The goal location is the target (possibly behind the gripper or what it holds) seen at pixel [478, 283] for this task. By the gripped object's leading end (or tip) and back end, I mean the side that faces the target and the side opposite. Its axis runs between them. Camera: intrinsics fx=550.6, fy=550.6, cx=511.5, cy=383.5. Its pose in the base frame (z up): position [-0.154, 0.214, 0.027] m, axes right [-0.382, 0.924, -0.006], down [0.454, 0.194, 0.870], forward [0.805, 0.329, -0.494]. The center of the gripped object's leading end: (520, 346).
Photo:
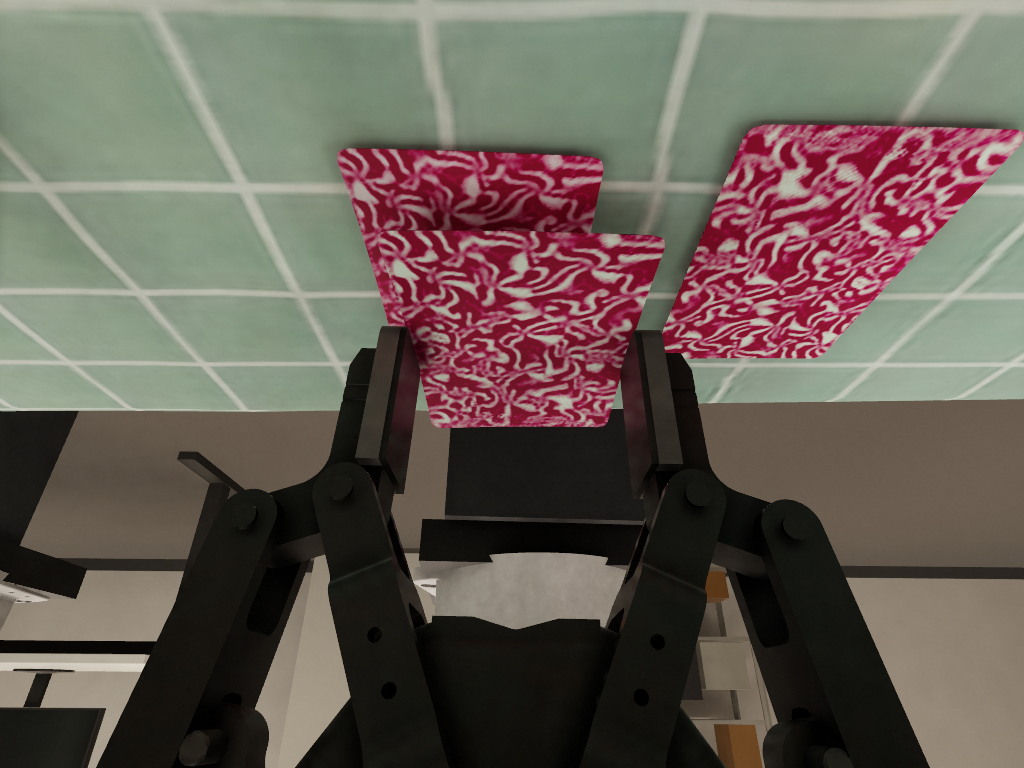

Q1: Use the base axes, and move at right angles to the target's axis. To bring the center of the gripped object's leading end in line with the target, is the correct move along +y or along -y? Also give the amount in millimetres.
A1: -y, 11.4 mm
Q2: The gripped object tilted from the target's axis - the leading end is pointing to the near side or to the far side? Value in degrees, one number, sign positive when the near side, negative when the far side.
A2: 0
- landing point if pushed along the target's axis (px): (520, 288)
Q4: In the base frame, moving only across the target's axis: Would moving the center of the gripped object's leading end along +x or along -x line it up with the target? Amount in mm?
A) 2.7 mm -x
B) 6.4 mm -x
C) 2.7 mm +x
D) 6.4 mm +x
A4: C
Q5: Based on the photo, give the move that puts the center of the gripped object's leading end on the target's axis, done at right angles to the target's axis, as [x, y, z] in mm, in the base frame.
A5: [2.7, -11.4, 0.0]
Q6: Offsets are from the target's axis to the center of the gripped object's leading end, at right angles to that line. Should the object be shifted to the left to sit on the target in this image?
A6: Yes
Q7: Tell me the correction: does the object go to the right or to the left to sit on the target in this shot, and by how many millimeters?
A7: To the left, 11.6 millimeters
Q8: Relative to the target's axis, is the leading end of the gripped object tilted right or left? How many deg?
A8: right, 1 degree
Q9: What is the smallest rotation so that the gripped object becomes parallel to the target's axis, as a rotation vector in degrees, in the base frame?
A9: [-1, 0, 0]
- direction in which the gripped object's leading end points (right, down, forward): [0.02, -0.87, 0.50]
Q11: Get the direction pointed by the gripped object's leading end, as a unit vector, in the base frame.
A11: [0.00, 0.01, -1.00]
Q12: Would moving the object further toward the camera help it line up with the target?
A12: Yes
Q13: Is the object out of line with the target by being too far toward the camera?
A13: No
